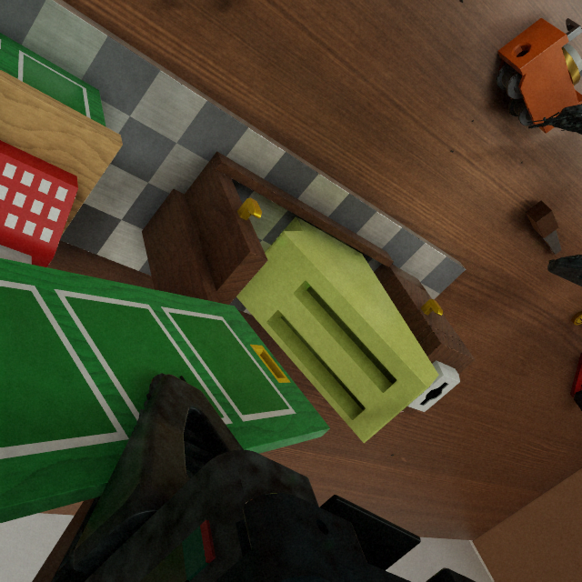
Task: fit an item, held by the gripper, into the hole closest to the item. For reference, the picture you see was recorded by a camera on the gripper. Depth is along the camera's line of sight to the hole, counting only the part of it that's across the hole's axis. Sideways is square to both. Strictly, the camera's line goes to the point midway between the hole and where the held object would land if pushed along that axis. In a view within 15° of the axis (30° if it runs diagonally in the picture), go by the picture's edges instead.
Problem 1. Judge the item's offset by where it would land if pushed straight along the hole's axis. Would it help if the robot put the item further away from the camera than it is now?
No
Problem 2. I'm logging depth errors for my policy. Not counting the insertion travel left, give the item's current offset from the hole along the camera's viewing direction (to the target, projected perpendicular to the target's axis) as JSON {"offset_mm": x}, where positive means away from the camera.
{"offset_mm": 2}
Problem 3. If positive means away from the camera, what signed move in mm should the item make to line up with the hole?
-2 mm
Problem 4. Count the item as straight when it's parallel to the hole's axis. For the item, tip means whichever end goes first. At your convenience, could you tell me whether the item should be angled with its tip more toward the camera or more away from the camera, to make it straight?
Toward
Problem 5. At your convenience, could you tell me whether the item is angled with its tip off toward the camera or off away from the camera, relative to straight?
Away
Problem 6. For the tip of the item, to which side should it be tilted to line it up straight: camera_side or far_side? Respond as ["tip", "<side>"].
["tip", "camera_side"]
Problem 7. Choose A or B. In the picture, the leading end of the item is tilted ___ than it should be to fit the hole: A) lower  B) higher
A
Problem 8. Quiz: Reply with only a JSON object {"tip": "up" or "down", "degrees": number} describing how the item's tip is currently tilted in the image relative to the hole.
{"tip": "down", "degrees": 12}
